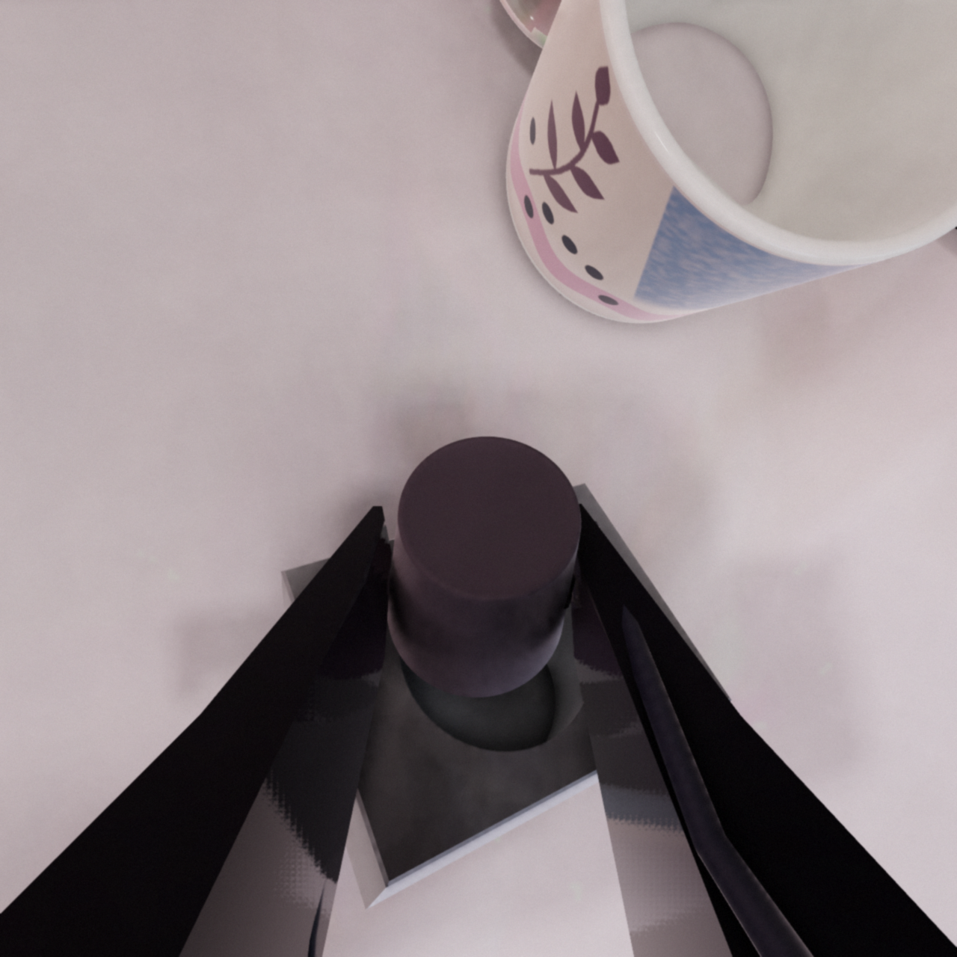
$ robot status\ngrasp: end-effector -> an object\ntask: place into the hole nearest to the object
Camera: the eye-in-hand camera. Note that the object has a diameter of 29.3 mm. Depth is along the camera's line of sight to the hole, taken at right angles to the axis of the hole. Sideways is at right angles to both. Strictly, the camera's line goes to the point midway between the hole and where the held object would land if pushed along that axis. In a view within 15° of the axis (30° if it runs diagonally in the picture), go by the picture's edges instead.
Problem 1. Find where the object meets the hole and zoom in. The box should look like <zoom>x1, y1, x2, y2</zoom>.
<zoom>270, 440, 710, 880</zoom>
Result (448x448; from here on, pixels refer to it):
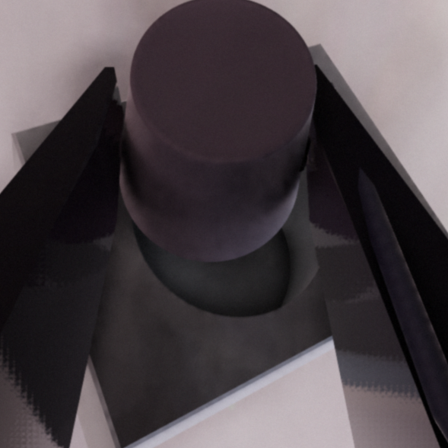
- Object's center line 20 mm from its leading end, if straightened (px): (239,102)
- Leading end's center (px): (209,167)

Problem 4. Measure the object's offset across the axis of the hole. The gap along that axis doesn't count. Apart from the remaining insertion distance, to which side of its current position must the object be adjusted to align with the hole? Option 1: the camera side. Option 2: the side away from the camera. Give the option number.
1

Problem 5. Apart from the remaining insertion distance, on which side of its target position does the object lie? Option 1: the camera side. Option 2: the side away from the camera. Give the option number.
2

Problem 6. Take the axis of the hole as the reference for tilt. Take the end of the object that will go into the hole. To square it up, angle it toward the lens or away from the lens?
Toward the lens

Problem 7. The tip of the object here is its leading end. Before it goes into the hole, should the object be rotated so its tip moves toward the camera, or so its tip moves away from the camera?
It should be rotated so its tip moves toward the camera.
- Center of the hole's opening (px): (231,211)

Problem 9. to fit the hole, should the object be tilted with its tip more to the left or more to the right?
left
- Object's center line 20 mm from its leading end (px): (216,121)
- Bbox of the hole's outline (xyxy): [131, 123, 327, 316]
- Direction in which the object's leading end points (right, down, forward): [-0.05, 0.49, 0.87]
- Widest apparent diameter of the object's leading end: 180 px
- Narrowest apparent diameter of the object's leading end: 175 px
